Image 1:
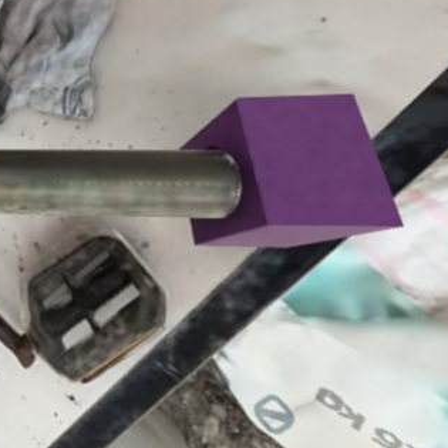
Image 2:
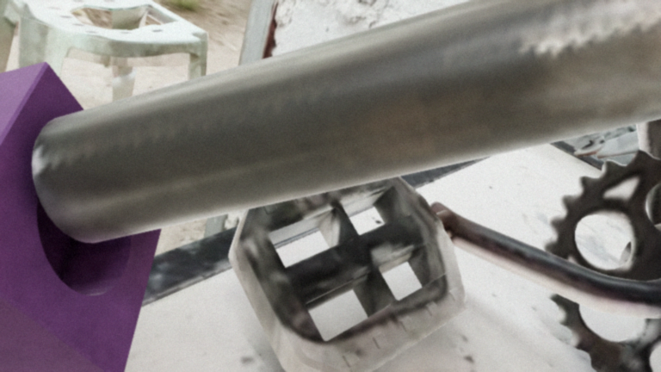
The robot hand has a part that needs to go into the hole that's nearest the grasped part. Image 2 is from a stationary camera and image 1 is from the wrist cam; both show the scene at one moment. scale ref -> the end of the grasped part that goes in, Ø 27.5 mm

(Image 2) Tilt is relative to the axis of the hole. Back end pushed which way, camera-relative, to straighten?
Away from the camera.
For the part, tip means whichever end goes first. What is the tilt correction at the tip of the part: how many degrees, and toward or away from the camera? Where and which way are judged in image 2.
2° toward the camera
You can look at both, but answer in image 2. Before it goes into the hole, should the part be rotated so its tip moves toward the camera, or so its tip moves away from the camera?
It should be rotated so its tip moves toward the camera.
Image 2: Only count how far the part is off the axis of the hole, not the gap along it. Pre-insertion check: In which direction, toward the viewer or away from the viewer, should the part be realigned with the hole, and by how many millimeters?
Away from the viewer, 4 mm
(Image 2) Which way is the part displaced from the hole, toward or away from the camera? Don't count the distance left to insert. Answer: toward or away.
toward
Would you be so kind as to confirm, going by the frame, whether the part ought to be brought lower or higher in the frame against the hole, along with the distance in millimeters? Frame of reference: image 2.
Lower, 10 mm
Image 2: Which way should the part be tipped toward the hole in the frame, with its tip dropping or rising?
rising
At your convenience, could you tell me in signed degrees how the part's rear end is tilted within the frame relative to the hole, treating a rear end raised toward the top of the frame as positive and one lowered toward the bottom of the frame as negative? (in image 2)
+2°
